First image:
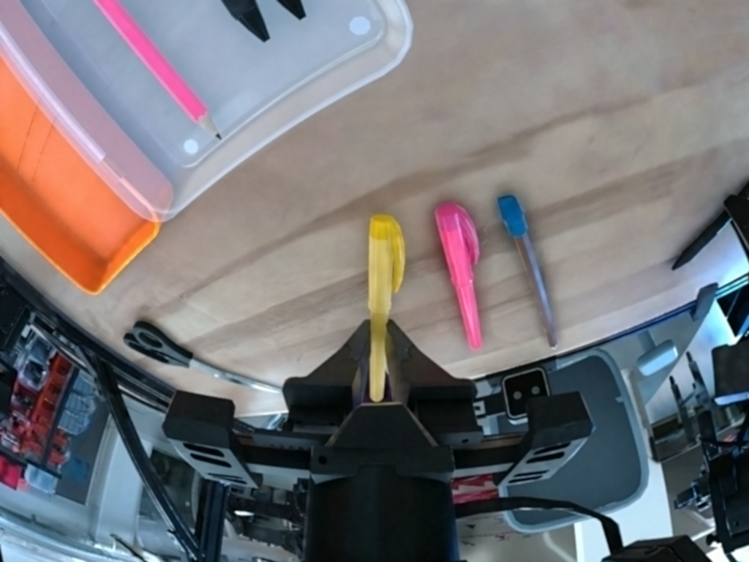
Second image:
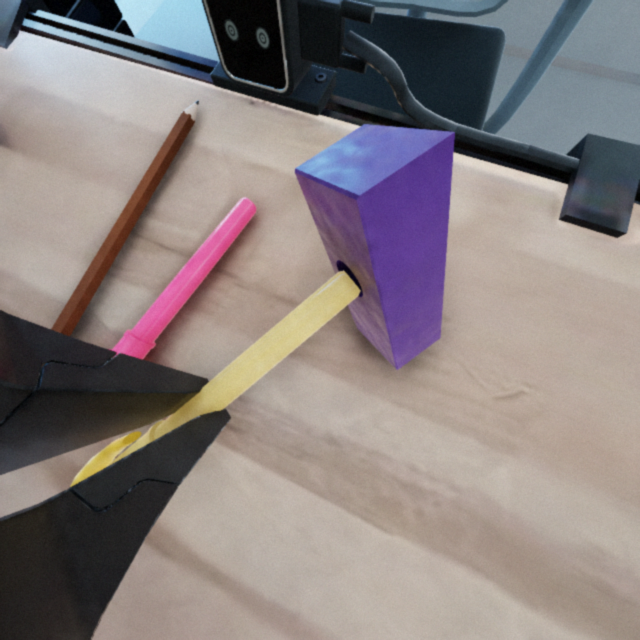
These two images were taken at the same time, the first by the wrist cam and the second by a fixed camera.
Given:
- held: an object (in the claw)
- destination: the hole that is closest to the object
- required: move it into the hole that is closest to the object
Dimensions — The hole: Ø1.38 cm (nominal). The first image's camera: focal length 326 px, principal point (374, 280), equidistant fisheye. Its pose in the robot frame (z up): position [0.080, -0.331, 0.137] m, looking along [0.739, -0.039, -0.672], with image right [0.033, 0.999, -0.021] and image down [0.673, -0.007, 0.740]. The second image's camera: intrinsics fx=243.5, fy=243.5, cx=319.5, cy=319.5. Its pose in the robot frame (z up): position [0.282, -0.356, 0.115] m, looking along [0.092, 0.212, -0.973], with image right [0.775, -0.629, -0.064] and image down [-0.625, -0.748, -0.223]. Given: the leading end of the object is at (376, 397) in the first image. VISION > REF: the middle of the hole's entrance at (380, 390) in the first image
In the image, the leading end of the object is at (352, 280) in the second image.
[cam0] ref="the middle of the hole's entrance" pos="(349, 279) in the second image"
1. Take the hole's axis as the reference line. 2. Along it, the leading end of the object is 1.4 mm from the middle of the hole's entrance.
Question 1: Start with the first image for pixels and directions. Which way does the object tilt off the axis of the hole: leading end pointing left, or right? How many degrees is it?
right, 2.6°

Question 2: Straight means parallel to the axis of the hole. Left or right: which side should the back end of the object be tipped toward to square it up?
Right

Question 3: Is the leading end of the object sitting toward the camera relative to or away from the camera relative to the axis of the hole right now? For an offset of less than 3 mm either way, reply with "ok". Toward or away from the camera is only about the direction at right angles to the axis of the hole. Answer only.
toward

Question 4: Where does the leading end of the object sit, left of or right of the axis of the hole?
left

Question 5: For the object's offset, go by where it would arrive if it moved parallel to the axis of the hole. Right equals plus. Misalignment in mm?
-2.2 mm

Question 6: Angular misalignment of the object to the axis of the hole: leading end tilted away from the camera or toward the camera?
toward
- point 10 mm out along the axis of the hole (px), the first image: (381, 385)
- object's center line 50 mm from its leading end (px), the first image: (378, 348)
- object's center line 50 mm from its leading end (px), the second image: (232, 381)
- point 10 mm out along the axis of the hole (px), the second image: (323, 296)
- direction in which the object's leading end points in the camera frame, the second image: [0.76, -0.63, -0.17]
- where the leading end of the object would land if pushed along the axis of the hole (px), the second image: (356, 278)
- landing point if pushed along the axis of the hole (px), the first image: (376, 398)

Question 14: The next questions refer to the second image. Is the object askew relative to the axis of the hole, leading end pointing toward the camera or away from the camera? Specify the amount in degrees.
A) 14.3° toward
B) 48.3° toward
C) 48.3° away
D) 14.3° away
A
